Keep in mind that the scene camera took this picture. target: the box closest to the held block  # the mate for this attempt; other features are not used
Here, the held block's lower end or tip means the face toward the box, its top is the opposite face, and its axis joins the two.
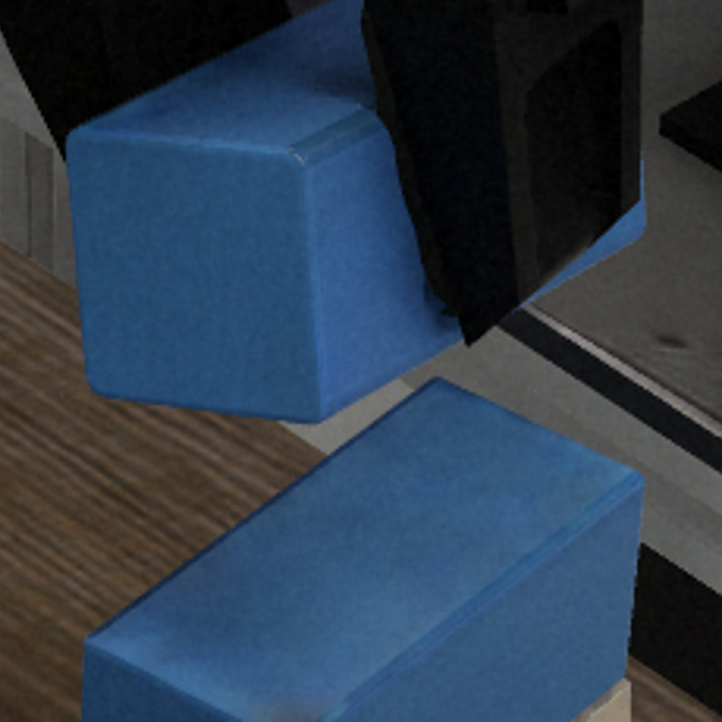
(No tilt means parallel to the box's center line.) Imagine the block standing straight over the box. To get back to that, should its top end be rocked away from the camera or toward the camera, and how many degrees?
Toward the camera, 19 degrees.

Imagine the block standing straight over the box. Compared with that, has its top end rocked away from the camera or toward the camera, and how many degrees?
Away from the camera, 19 degrees.

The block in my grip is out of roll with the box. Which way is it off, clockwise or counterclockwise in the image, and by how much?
Counterclockwise, by 5°.

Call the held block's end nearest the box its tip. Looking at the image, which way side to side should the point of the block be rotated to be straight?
Left

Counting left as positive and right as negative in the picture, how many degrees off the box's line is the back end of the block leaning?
7°

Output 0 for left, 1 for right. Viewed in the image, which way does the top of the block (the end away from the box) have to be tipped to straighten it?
1
